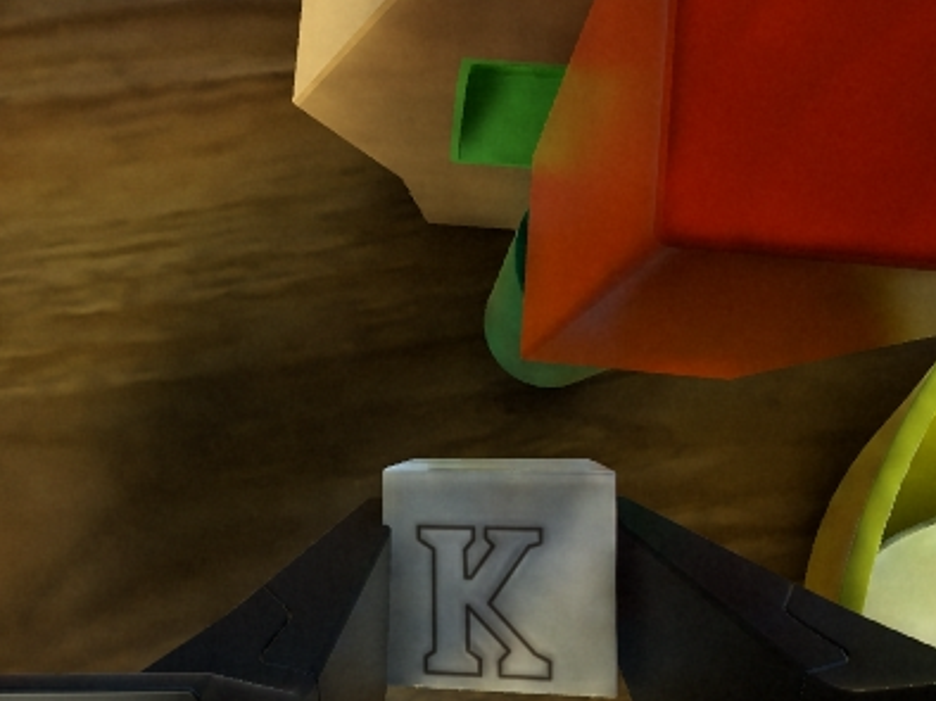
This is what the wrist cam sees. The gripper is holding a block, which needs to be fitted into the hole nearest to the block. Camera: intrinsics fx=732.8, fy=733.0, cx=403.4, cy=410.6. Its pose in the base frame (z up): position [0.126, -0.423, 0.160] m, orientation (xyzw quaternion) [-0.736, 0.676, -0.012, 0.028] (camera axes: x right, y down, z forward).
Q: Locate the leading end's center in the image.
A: [498, 463]
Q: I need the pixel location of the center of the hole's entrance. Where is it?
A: [565, 125]
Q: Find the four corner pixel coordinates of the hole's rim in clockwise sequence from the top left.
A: [468, 62], [712, 79], [640, 173], [456, 159]
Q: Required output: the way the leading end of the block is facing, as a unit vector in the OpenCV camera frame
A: [0.00, -1.00, 0.02]
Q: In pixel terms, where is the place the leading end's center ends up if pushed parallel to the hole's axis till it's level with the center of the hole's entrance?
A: [524, 126]
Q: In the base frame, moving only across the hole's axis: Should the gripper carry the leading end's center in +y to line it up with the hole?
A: no
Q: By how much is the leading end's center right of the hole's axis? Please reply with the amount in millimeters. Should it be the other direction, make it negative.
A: -6
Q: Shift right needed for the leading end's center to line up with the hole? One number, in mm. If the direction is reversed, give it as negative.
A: 6
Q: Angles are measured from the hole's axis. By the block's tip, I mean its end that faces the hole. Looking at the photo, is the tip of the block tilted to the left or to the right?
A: To the left.
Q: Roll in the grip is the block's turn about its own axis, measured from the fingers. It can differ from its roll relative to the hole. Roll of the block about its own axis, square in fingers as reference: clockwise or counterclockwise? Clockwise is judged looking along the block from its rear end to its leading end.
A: counterclockwise
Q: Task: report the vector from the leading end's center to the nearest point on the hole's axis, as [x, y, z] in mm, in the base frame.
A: [0.0, -6.0, 1.2]
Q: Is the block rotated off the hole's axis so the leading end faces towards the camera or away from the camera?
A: towards
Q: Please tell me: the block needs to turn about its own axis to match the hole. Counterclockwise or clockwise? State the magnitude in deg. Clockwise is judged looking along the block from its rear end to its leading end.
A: clockwise, 7.2°
